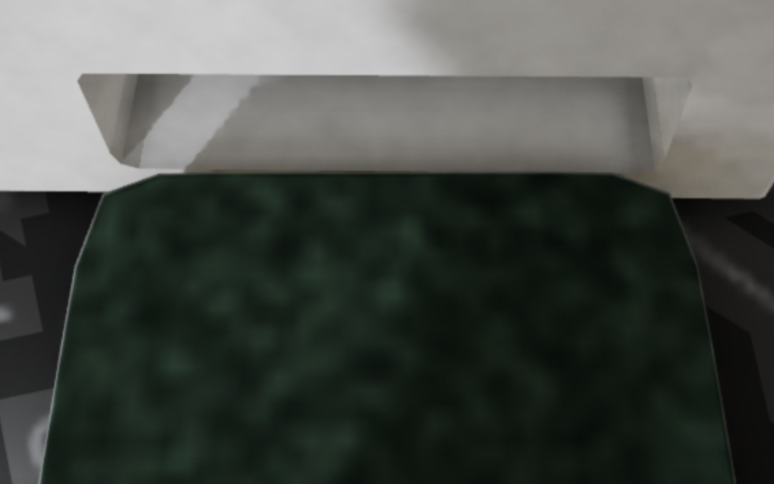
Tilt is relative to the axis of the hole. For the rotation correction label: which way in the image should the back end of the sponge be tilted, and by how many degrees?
Left, 2°
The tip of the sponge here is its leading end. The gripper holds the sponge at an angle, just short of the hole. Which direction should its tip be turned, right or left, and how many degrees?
Right, 2 degrees
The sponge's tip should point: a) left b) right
b
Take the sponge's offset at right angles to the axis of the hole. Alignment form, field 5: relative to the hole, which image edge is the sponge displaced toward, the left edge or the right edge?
Right edge
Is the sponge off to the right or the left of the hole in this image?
The right
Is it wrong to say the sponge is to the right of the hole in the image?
No
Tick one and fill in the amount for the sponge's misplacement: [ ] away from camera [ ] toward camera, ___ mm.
Away from camera, 7.6 mm
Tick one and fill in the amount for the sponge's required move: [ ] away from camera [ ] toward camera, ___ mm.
Toward camera, 7.6 mm
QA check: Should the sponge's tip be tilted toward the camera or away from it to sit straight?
The tip should be tilted 2° away from the camera.
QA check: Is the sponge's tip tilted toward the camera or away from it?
The tip is tilted 2° toward the camera.
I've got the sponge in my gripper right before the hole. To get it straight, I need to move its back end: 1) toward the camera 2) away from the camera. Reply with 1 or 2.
1
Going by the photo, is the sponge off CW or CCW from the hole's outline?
It's off 2° CW.
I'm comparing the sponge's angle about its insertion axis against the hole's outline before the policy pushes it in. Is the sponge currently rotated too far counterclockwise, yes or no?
No.
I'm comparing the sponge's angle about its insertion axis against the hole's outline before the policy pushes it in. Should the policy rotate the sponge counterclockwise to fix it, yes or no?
Yes.
